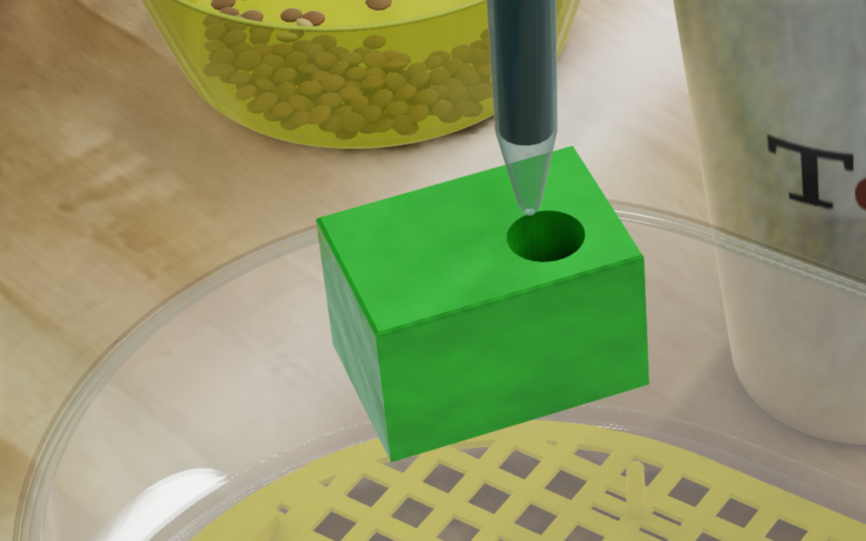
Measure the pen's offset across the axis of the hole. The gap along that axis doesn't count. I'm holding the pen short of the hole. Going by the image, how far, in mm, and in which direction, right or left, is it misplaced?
2.4 mm, left
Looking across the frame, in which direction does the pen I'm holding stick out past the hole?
To the left.
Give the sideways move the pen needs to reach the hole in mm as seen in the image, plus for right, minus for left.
+2.4 mm
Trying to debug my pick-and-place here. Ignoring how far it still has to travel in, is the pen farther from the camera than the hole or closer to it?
Farther
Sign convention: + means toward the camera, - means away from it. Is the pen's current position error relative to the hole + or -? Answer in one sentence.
The error is -.
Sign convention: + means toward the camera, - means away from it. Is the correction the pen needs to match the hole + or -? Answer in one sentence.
The correction is +.
